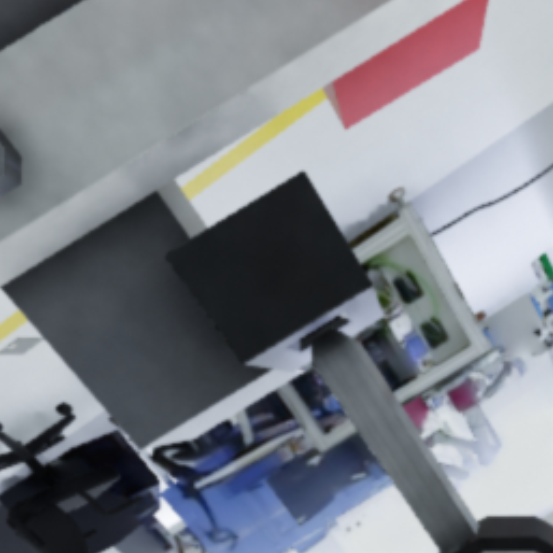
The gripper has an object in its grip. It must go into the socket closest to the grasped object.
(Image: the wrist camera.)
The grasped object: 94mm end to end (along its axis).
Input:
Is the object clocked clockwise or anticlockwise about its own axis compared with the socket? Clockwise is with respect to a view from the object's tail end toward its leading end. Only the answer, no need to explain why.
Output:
Anticlockwise

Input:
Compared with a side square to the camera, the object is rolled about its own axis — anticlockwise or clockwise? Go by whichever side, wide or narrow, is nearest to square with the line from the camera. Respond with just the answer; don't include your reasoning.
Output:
Anticlockwise

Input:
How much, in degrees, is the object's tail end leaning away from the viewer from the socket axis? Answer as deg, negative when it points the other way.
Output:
-5.6

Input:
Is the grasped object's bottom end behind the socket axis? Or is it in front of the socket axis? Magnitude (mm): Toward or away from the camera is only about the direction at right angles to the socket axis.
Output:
Unclear from this view: probably between 7 mm in front and 4 mm behind. I'd look again from closer, or from another side.
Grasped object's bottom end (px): (325, 335)
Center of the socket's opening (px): (320, 333)
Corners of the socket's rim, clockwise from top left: (289, 346), (342, 313), (349, 321), (301, 350)
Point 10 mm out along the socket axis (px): (350, 377)
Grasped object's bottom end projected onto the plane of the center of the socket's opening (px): (321, 329)
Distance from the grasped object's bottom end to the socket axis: 4 mm
